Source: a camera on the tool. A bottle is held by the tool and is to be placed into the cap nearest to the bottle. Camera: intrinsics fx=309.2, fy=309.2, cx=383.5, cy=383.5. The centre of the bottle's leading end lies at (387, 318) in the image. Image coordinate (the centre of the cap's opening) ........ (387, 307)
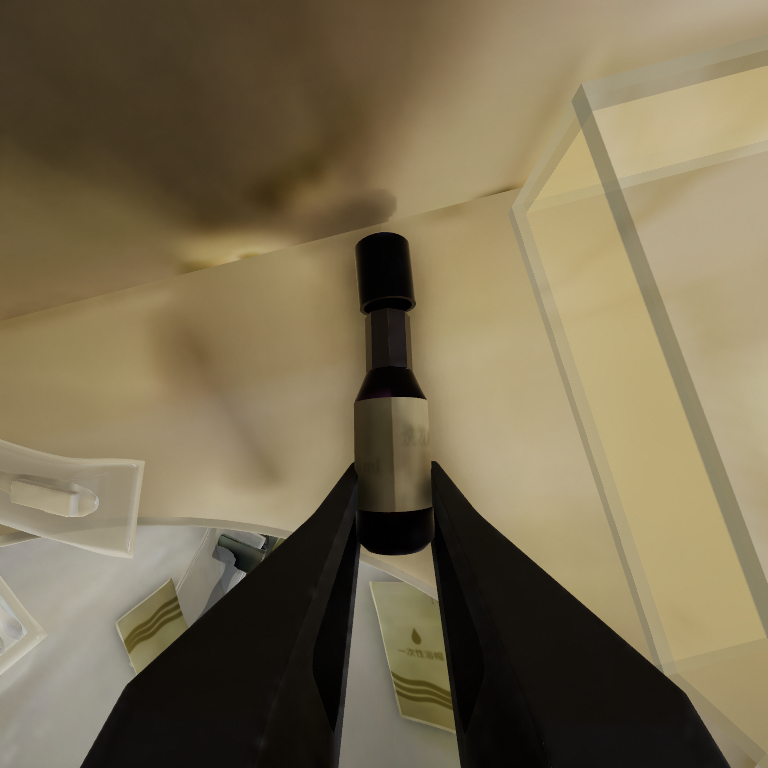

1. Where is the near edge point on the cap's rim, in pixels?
(386, 298)
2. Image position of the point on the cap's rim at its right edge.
(411, 304)
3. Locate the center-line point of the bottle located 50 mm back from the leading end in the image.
(392, 456)
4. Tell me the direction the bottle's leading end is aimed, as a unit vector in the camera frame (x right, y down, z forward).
[-0.03, -0.98, 0.22]
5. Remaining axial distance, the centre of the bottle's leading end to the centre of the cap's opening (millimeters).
4.2 mm
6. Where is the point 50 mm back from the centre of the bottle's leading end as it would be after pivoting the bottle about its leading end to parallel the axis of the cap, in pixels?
(401, 455)
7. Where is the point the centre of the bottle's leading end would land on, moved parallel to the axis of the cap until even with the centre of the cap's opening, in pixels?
(386, 307)
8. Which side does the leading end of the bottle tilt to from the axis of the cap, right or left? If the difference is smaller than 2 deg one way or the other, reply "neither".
Right
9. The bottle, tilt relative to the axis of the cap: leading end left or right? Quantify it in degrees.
Right, 4 deg
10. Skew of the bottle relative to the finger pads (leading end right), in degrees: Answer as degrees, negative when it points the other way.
-1
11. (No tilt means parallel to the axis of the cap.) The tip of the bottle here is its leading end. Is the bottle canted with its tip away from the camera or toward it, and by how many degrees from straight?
Tip away from the camera, 6°
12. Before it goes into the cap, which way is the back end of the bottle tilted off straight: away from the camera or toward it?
The back end is tilted 6° toward the camera.
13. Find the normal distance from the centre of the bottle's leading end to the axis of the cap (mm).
0.7 mm
